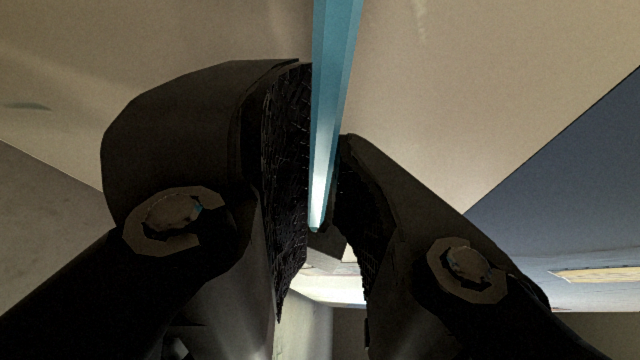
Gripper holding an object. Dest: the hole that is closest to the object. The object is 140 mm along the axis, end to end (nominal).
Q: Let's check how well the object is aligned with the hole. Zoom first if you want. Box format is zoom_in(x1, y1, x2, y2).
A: zoom_in(260, 190, 360, 290)
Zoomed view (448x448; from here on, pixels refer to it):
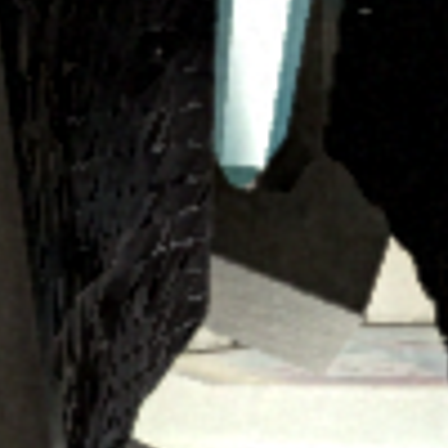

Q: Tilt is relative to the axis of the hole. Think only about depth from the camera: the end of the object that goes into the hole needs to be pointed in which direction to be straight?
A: Away from the camera

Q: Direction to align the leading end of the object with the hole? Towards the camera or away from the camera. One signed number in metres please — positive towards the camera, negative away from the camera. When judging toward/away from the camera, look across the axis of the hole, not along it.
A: -0.0045

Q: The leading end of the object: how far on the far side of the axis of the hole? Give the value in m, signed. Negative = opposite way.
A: -0.0045

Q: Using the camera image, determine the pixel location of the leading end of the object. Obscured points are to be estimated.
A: (238, 185)

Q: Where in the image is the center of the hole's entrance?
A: (270, 155)

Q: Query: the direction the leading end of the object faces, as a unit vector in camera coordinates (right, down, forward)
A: [-0.06, 0.53, 0.84]

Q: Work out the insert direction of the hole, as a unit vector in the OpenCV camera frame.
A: [-0.05, 0.44, 0.90]

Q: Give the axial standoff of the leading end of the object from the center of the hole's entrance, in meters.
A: 0.0026 m

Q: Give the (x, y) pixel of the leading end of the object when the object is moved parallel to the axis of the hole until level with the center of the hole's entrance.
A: (237, 191)

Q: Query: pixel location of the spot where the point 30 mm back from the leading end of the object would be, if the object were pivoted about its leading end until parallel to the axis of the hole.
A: (247, 91)

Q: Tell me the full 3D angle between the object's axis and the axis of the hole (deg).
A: 6.5 degrees
